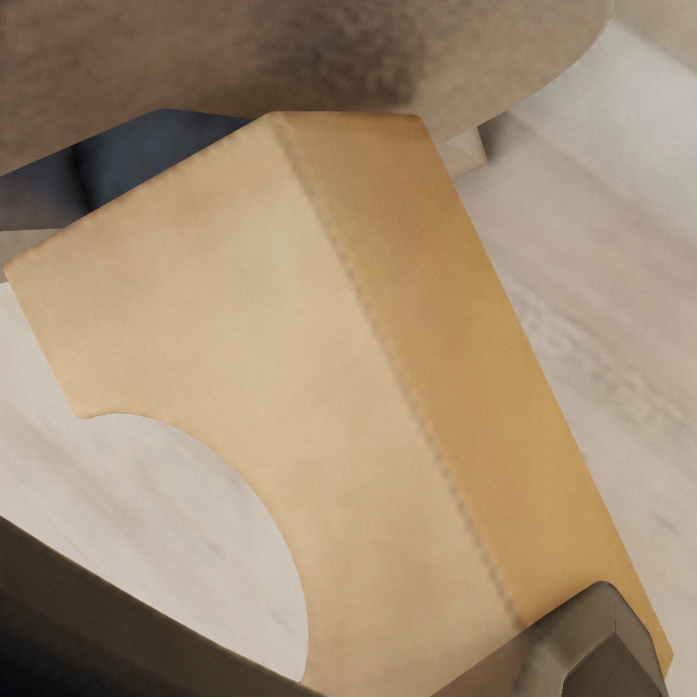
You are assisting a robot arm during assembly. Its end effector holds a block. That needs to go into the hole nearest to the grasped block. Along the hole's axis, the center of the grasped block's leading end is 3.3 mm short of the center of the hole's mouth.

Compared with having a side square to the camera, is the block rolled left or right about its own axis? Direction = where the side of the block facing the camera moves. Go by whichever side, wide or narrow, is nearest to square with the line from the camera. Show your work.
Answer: Across its leading end, its midline runs from (104, 242) to (355, 103)
Square to the camera, that would run from (62, 244) to (373, 113)
So it's rolled about 32° left
Answer: Left
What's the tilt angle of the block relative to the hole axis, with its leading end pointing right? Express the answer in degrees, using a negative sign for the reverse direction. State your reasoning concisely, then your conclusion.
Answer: Leading end at (222, 176)
50 mm back along its center line: (404, 562)
If it were straight, that would be at (355, 585)
The difference has a component of 55.0 px right
At about 8.63 px/mm, that's 55.0 / 8.63 = 6.4 mm
Its back end leans asin(6.4 / 50) = 7° that way, so its leading end points left
Answer: -7
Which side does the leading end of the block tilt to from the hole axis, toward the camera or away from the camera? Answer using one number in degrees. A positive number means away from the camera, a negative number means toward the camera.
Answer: -1
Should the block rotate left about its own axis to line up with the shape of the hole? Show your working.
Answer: Across its leading end, its midline runs from (104, 242) to (355, 103)
Matched to the hole, that would run from (100, 242) to (358, 103)
So it's rolled about 2° left
Answer: No
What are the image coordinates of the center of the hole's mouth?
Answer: (121, 178)
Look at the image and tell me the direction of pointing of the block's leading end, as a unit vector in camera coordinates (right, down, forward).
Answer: [-0.42, -0.91, -0.06]
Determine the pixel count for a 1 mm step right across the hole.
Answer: 9.1
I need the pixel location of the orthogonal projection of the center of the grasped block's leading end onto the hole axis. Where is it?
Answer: (130, 205)
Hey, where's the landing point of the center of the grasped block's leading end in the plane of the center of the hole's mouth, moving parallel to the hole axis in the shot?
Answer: (213, 149)
